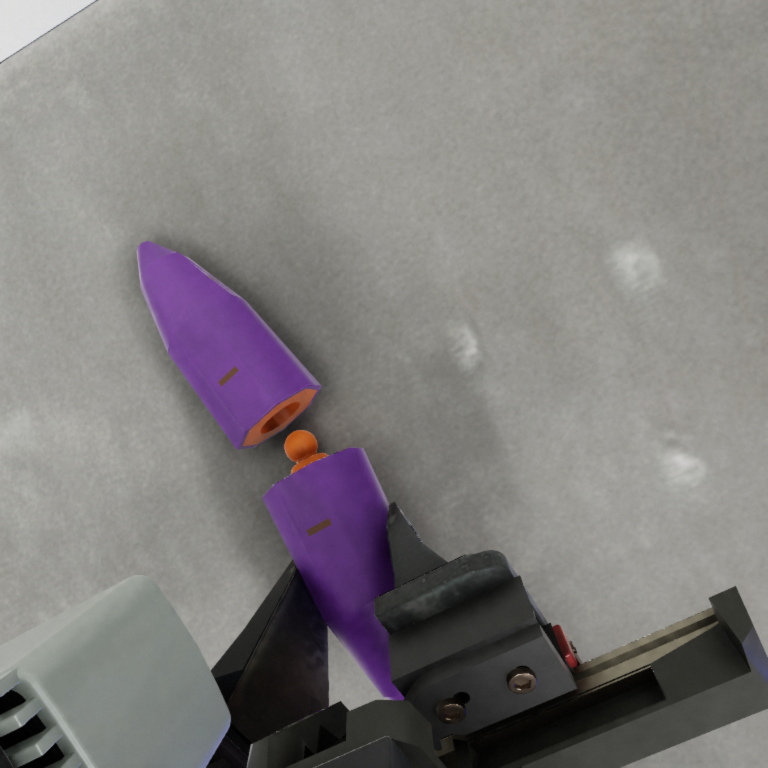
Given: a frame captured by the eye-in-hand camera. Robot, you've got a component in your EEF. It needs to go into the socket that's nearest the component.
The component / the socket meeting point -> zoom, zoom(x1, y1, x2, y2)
zoom(200, 330, 410, 540)
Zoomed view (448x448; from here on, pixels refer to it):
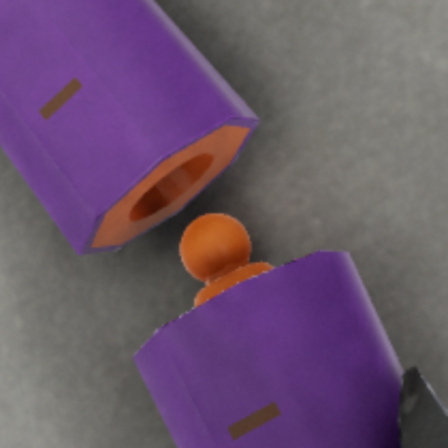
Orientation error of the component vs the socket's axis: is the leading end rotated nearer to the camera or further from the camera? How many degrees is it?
1.8 degrees further
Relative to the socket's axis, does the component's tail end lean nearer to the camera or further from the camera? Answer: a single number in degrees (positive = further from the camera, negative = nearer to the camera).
-1.8
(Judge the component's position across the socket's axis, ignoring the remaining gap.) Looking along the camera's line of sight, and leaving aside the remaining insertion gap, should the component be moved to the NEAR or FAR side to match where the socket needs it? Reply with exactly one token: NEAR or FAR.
FAR
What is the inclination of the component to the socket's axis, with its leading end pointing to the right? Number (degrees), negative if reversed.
12.6
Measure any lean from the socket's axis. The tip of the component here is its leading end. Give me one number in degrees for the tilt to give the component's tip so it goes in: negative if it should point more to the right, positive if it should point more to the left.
+12.6°
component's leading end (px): (200, 217)
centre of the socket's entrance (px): (171, 186)
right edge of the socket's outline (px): (211, 154)
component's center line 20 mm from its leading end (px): (255, 331)
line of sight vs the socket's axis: 76.9 degrees
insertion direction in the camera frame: [-0.64, -0.75, 0.16]
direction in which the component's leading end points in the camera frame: [-0.46, -0.86, 0.22]
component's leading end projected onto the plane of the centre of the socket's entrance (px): (167, 176)
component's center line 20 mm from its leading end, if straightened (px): (280, 316)
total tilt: 12.7 degrees
